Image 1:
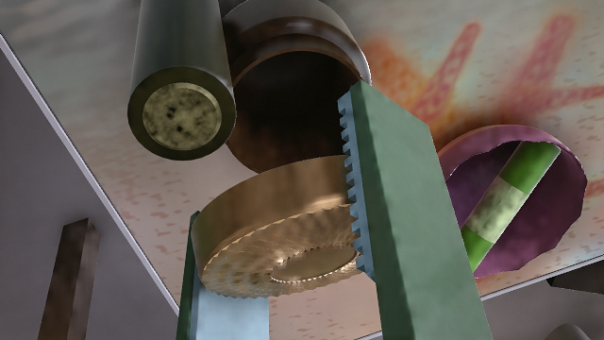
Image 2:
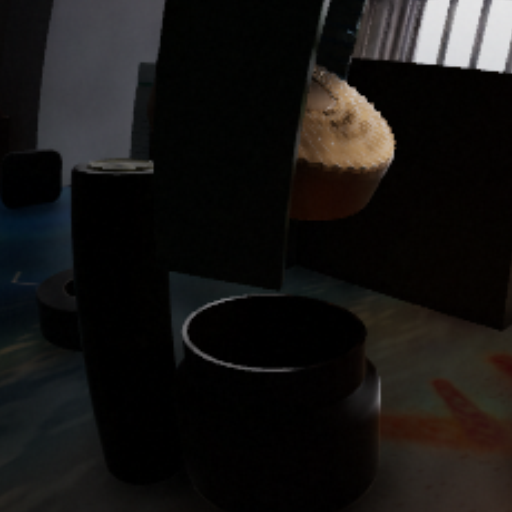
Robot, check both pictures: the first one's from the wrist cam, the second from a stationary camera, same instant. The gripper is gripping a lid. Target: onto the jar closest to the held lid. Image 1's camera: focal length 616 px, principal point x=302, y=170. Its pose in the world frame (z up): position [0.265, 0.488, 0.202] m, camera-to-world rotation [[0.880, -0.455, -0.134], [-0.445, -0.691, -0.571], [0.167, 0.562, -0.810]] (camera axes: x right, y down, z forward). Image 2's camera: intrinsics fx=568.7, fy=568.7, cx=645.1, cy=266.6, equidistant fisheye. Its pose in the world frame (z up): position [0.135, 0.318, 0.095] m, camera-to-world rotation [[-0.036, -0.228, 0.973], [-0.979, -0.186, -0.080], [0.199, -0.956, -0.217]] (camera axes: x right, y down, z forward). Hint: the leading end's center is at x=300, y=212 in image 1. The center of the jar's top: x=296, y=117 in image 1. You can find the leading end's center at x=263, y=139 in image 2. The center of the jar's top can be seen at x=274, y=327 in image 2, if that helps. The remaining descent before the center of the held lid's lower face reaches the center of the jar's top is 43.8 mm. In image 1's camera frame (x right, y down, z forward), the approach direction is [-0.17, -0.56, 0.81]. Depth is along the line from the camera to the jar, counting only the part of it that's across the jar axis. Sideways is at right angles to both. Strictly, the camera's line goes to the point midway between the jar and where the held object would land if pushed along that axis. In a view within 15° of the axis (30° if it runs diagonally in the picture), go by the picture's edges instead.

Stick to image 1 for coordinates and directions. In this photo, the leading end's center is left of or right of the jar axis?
left
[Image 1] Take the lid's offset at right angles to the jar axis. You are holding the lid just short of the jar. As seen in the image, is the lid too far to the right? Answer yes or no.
No
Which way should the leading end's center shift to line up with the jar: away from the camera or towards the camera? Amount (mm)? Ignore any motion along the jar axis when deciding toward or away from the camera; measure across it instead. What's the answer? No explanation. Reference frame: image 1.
0.3 mm towards
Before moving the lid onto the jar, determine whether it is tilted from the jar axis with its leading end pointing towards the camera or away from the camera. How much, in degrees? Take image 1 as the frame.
27 degrees towards
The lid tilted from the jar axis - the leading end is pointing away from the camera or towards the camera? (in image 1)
towards
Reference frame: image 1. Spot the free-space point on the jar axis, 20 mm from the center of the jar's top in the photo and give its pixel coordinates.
x=308, y=153
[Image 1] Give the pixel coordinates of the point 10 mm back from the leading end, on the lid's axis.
x=310, y=249
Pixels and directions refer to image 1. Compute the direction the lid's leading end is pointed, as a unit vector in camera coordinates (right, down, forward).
[-0.25, -0.86, 0.45]
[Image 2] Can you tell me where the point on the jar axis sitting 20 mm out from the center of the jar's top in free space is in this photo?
x=275, y=244
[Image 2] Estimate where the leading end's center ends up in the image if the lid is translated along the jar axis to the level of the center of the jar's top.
x=255, y=334
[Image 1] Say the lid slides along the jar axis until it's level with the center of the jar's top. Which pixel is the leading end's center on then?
x=276, y=124
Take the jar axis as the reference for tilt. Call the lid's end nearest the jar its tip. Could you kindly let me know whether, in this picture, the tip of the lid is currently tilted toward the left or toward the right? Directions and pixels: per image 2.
The tip is tilted toward the left.
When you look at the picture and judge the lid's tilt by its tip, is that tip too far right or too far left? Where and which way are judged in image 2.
The tip is too far left.
